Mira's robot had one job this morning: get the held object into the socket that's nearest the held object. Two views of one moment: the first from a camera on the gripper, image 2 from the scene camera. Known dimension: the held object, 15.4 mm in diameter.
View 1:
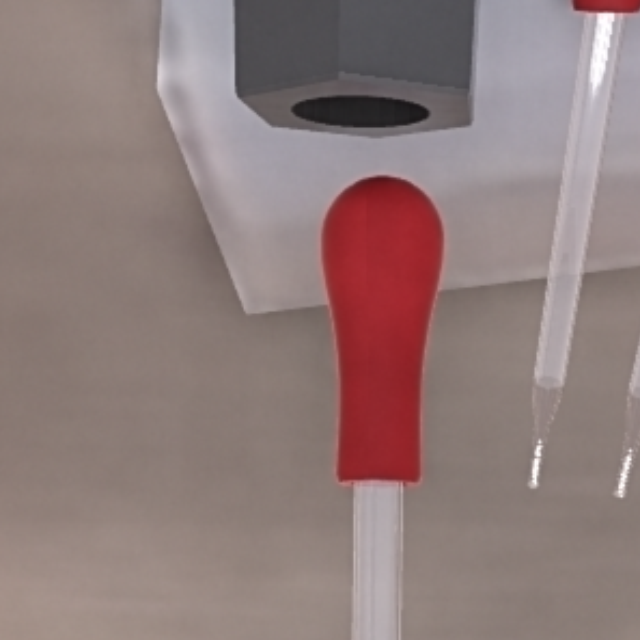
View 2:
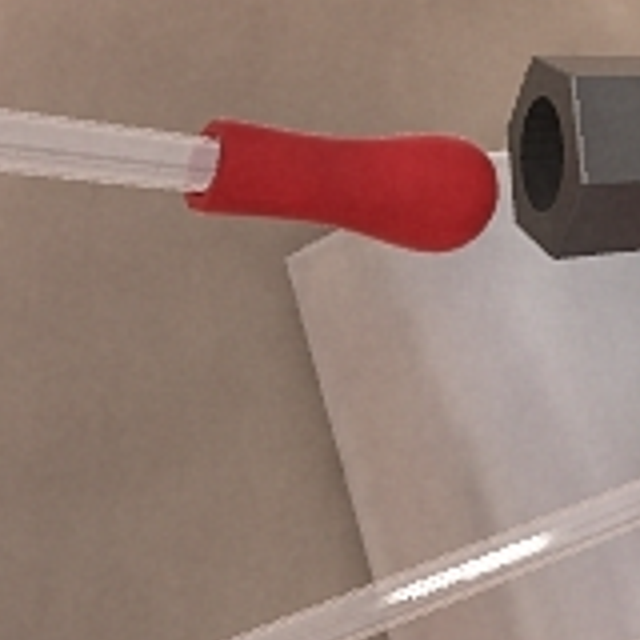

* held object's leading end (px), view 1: (383, 182)
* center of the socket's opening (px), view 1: (360, 112)
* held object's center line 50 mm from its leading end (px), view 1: (376, 585)
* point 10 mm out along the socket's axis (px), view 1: (358, 206)
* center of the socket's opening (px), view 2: (541, 153)
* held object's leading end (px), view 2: (488, 199)
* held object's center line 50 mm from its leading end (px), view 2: (78, 148)
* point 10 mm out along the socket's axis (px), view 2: (470, 157)
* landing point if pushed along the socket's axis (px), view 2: (532, 196)
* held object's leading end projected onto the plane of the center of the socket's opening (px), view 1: (384, 124)

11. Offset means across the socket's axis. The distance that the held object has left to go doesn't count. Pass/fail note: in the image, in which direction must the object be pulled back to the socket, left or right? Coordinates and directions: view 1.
Left

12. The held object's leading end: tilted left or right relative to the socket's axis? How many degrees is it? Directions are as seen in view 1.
left, 1°

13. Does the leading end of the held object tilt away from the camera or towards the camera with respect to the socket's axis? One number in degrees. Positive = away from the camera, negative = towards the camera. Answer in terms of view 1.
18

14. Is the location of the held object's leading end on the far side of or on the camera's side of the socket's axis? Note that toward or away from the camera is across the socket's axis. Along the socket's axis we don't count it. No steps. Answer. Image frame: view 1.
far side

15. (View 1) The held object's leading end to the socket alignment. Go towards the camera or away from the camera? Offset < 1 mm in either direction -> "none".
towards
